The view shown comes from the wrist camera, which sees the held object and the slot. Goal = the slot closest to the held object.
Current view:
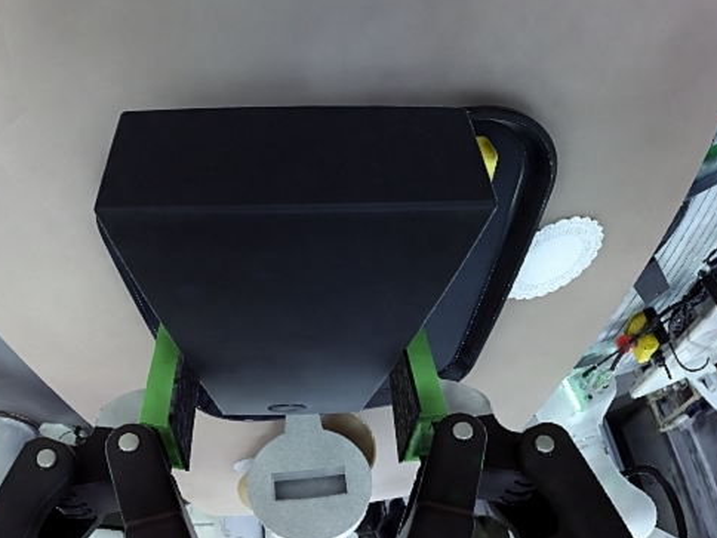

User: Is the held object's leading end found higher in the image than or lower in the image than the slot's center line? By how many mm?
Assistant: 6.7 mm lower

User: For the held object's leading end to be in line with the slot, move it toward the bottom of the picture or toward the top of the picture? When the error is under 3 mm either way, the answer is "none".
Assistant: up

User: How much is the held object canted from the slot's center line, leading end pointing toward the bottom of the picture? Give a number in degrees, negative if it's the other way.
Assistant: -11

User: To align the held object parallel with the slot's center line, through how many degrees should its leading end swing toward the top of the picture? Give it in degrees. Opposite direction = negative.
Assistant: -11

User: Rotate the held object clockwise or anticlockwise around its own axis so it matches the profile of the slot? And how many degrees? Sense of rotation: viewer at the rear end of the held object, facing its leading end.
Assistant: 4 degrees anticlockwise

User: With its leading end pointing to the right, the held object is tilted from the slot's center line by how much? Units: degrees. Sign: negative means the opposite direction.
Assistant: -5
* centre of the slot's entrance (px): (309, 483)
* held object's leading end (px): (291, 392)
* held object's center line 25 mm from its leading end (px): (291, 377)
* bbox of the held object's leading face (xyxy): [222, 366, 360, 415]
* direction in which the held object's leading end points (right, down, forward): [0.00, 0.61, 0.79]

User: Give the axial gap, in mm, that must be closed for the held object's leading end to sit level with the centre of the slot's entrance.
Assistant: Hard to tell from nearly end-on: probably 190 to 232 mm. A side view would help.
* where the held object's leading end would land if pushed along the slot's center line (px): (312, 491)
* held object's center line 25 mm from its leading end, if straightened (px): (285, 365)
